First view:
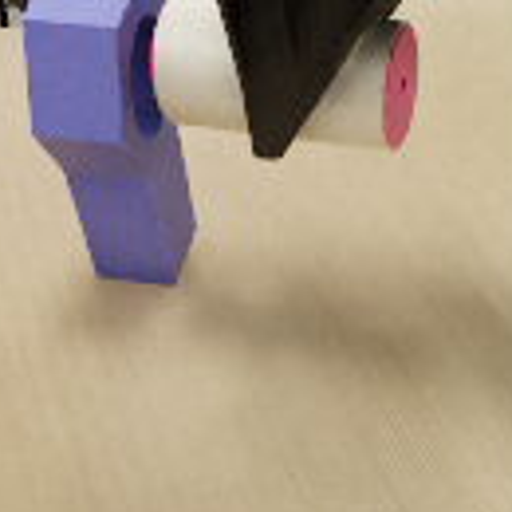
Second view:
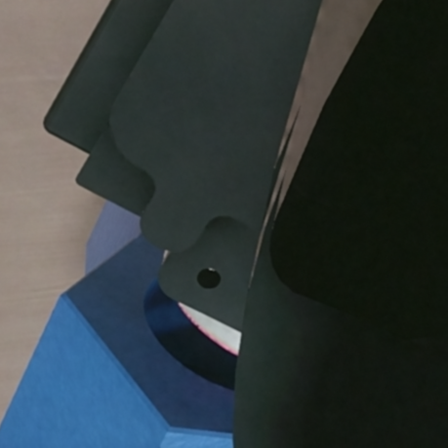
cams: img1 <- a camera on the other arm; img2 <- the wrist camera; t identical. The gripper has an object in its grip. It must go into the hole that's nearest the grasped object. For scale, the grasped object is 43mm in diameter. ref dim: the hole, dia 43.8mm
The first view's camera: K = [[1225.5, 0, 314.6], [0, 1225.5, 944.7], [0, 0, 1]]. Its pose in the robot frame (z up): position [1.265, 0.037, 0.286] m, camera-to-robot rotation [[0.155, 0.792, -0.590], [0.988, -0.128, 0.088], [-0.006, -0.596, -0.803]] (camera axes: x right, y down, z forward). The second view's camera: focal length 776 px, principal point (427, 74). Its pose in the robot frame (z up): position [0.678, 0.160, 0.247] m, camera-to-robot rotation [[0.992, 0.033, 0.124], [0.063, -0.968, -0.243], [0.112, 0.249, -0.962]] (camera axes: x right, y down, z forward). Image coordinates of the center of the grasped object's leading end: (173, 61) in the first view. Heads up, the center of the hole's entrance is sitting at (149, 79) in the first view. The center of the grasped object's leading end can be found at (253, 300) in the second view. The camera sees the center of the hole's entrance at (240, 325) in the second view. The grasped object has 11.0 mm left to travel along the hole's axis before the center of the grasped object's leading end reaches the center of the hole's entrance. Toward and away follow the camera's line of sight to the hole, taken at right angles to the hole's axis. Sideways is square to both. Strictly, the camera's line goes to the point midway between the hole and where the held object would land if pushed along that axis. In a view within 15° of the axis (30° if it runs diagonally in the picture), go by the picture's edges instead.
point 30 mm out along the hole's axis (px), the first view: (217, 85)
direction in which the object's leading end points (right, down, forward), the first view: [-0.93, -0.27, 0.23]
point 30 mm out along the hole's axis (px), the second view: (298, 213)
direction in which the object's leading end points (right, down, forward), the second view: [-0.55, 0.82, 0.17]
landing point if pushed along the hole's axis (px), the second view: (232, 341)
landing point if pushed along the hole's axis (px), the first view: (148, 59)
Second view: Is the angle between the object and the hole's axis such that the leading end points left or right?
left
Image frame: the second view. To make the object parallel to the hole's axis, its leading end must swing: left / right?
right
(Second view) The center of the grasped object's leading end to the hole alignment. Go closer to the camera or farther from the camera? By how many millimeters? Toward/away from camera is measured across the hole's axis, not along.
farther, 6.8 mm
